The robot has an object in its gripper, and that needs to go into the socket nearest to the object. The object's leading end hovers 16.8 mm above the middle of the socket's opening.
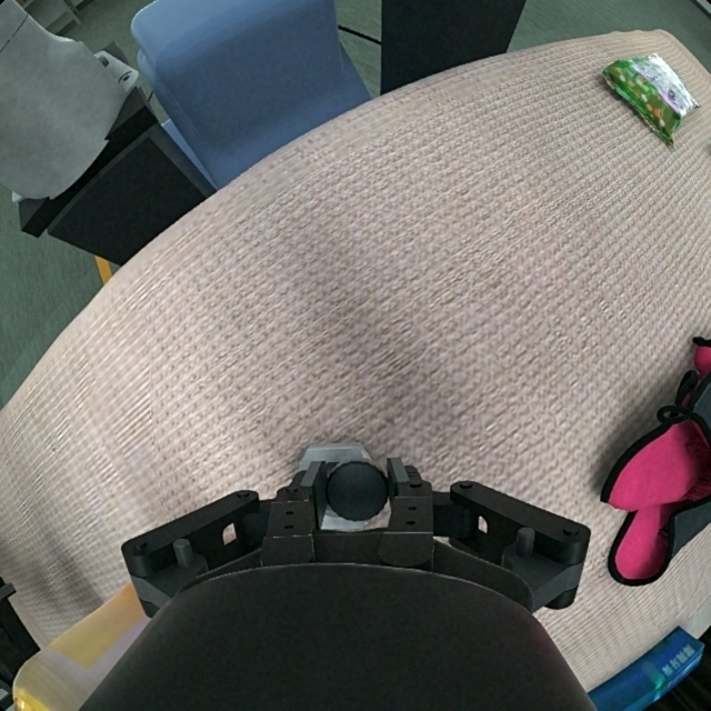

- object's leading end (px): (357, 486)
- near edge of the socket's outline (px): (341, 462)
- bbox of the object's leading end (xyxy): [327, 456, 388, 514]
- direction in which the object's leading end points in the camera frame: [0.03, 0.17, 0.99]
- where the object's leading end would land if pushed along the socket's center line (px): (359, 476)
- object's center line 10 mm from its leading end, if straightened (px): (357, 492)
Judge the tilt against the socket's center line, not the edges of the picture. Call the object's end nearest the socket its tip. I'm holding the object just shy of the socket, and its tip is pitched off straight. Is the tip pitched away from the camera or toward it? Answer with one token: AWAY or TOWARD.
AWAY
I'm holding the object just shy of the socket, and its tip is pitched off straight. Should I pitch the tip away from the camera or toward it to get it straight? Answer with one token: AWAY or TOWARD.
TOWARD
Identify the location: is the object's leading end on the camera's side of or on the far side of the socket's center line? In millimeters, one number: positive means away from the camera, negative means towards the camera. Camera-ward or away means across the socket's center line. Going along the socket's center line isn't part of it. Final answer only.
-11
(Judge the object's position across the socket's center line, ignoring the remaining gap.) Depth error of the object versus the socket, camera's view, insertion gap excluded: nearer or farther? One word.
nearer
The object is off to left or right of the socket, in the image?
Right
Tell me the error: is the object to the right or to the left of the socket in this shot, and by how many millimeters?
To the right, 11 millimeters
